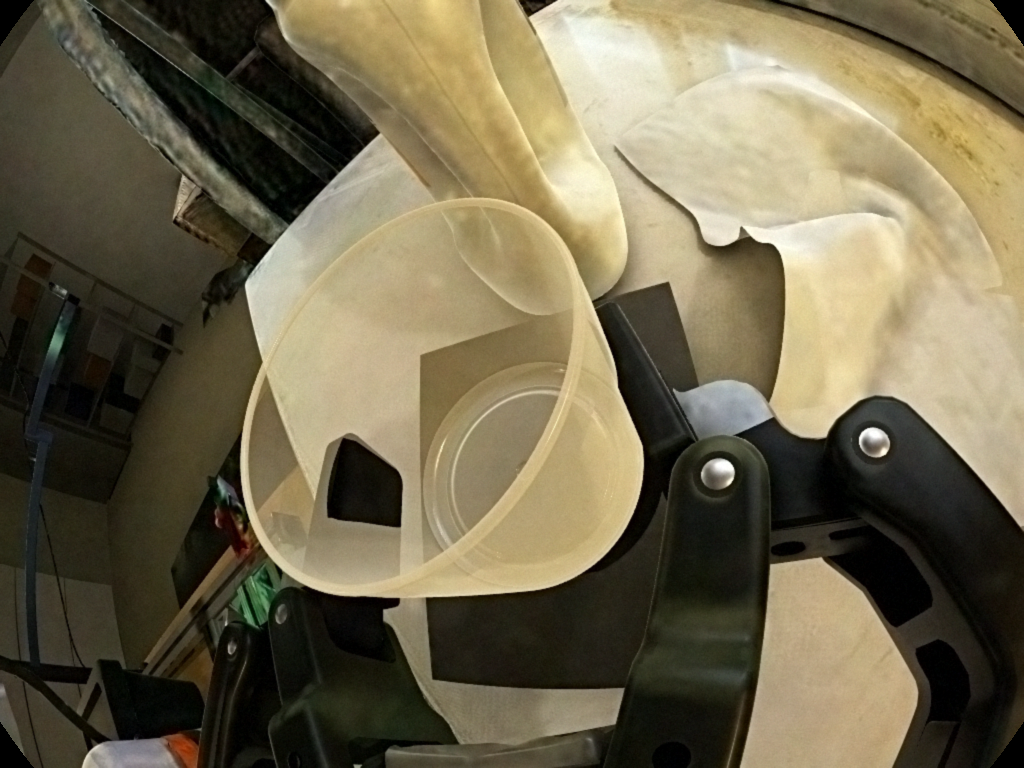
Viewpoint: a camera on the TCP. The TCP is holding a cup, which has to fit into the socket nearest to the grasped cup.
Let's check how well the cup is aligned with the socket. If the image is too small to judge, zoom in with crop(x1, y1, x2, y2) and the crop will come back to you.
crop(300, 260, 760, 720)
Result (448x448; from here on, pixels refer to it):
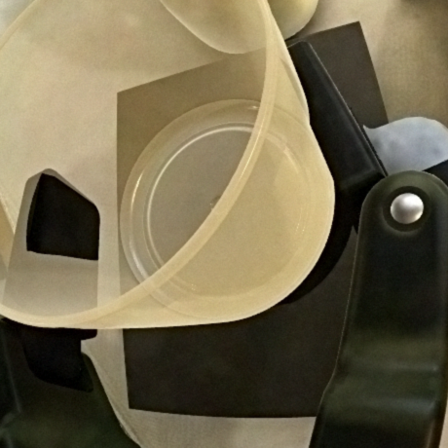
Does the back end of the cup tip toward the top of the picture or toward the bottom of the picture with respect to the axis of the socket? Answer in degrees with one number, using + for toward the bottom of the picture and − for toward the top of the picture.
-6
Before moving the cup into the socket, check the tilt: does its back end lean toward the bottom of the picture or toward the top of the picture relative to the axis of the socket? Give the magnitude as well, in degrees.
Up, 6°
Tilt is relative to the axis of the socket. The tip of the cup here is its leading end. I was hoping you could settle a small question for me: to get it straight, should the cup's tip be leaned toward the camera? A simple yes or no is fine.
No
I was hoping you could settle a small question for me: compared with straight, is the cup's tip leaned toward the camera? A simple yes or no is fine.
Yes
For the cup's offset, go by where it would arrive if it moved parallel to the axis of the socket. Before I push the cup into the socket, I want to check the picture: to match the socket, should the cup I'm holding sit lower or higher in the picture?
higher
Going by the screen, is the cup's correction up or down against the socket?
The correction is up on the screen.
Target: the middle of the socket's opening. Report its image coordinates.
x=244, y=203
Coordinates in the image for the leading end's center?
x=221, y=206
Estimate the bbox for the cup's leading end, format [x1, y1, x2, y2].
[131, 108, 331, 317]
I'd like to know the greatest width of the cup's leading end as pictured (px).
217 px
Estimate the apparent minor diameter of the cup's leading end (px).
192 px
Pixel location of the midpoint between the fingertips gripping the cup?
x=171, y=127
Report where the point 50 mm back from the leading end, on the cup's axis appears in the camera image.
x=101, y=125
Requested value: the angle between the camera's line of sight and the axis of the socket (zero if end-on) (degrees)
21°
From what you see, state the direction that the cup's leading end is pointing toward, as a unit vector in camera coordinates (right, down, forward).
[0.43, 0.43, 0.79]
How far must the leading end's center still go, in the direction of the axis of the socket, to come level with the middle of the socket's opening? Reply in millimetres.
15.6 mm
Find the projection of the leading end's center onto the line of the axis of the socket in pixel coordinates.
x=224, y=194
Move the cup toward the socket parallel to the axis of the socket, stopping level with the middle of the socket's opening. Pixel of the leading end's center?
x=241, y=214
